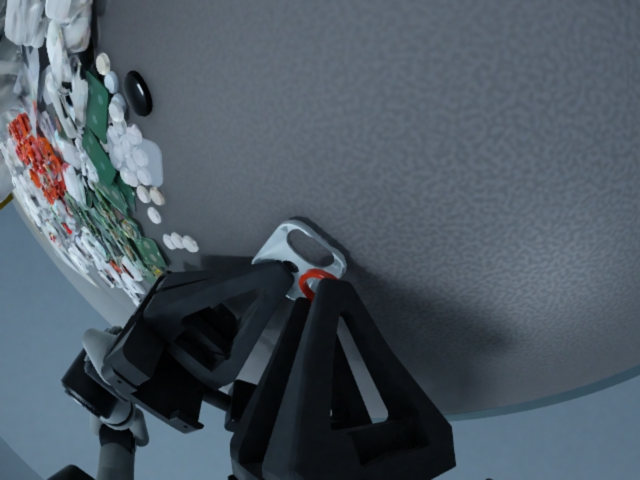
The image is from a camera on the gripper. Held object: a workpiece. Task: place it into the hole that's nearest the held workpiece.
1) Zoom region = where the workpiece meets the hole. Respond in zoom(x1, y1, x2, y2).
zoom(180, 110, 530, 460)
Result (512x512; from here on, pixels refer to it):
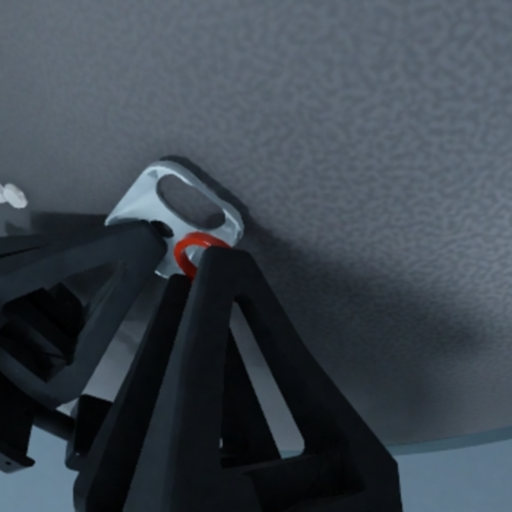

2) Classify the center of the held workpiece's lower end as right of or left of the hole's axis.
Right

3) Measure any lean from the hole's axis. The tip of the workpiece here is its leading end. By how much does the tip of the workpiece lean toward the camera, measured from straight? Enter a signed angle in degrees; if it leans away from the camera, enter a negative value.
-1.8°

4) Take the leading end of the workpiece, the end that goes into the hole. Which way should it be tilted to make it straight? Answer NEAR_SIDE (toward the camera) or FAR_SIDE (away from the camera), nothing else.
NEAR_SIDE
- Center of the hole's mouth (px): [165, 230]
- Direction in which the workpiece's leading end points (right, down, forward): [0.42, -0.58, 0.69]
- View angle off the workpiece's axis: 53.6°
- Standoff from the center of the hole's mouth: 6.1 mm
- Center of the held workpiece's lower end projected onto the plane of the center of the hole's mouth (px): [225, 250]
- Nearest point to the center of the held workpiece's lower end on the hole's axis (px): [157, 243]
